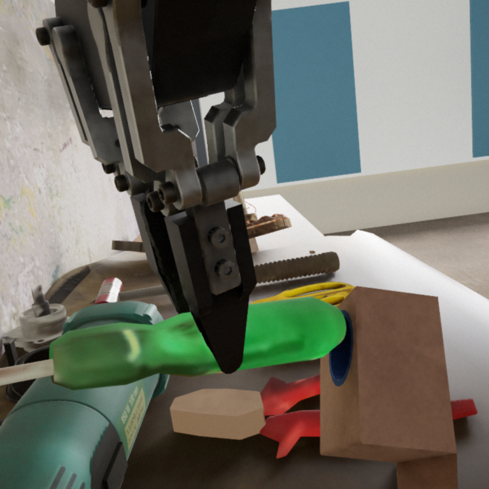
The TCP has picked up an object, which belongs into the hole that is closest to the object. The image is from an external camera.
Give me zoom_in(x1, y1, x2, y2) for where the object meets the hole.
zoom_in(150, 160, 420, 430)
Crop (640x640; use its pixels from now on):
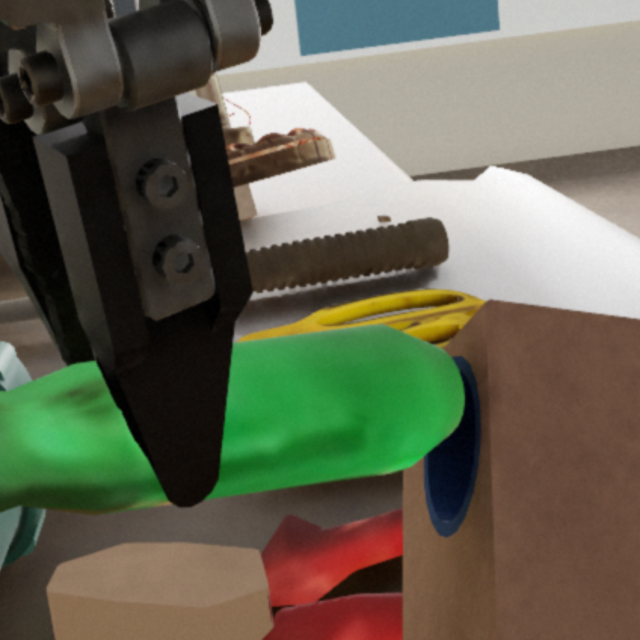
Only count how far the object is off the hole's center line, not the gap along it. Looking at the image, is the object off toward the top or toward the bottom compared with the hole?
It's off toward the top of the image.
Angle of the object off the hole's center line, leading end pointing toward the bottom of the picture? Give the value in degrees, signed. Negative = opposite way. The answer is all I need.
-13
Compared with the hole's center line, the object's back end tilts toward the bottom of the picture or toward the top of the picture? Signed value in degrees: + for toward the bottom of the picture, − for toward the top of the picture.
13
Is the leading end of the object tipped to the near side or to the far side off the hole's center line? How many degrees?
22 deg to the far side
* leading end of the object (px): (434, 390)
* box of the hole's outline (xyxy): [427, 370, 475, 521]
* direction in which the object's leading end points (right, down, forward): [0.87, -0.04, 0.48]
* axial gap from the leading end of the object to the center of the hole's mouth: 4.3 mm
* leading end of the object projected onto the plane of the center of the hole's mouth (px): (458, 393)
